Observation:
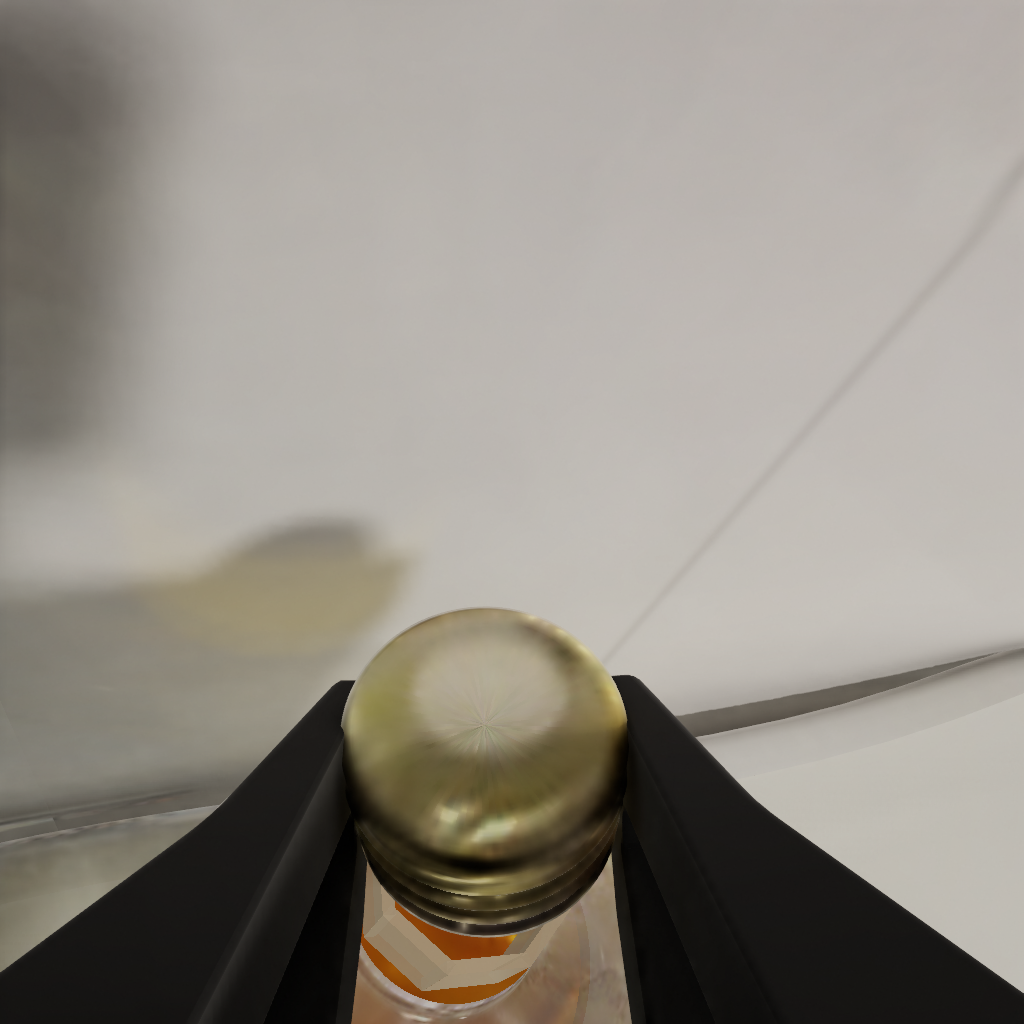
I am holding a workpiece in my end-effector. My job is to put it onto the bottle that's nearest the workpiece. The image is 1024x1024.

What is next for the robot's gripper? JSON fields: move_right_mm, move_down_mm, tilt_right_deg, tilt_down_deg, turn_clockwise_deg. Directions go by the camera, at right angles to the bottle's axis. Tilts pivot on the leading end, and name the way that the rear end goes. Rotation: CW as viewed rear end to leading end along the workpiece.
{"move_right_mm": 0.2, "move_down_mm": 5.9, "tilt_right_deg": 13, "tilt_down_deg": 5, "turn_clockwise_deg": 0}
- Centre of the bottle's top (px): (479, 864)
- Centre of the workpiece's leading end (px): (488, 800)
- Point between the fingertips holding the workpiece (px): (487, 719)
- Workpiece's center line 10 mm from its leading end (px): (489, 764)
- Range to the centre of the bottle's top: 11.9 cm
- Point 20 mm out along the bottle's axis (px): (528, 818)
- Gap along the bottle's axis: 4 mm
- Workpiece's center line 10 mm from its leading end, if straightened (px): (511, 773)
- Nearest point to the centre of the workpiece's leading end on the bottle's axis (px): (488, 855)
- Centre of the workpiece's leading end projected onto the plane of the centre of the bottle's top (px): (478, 810)
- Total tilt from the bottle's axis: 14°
